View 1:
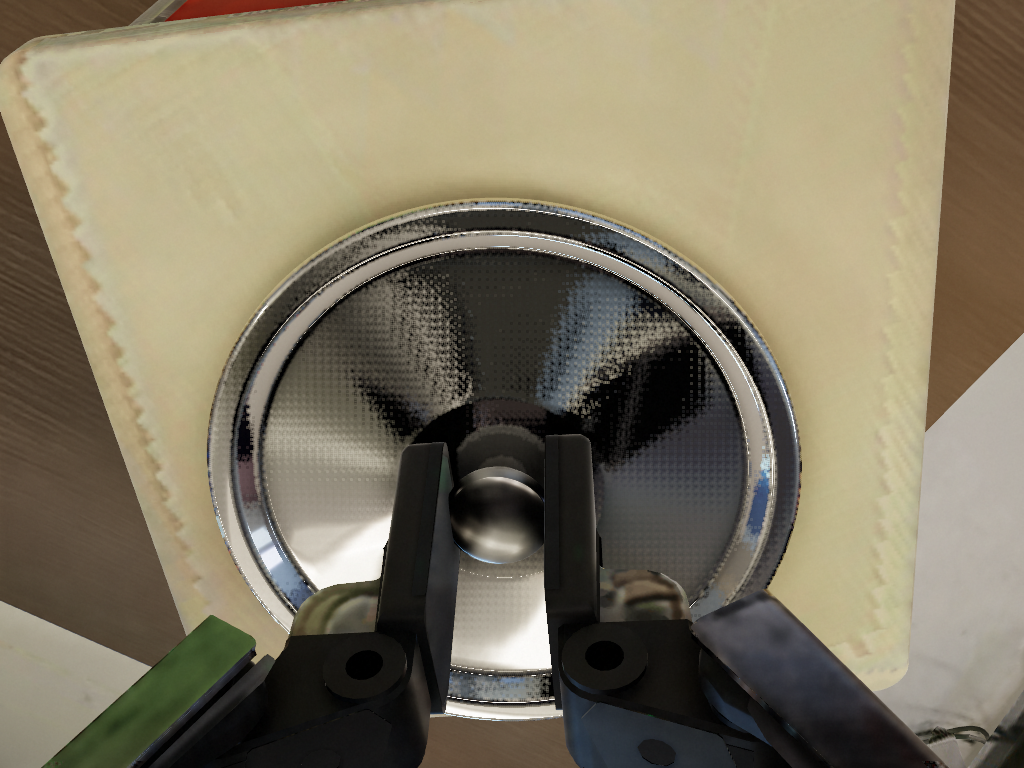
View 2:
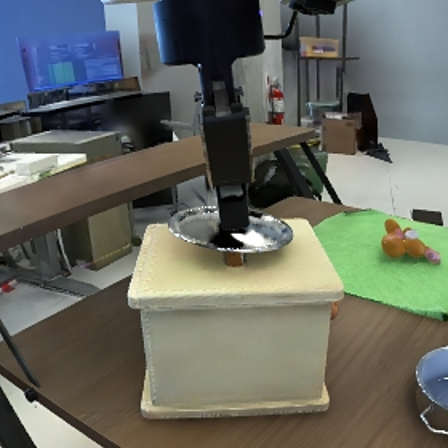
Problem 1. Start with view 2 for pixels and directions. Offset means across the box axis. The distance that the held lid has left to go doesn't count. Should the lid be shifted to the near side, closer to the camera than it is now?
Yes

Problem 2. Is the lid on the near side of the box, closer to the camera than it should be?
No

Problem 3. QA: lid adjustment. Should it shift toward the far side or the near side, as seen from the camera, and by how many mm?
Near side, 0.9 mm

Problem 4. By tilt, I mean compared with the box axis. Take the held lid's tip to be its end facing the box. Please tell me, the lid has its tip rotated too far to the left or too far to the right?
Too far to the left.

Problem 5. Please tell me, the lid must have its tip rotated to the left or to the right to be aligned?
To the right.
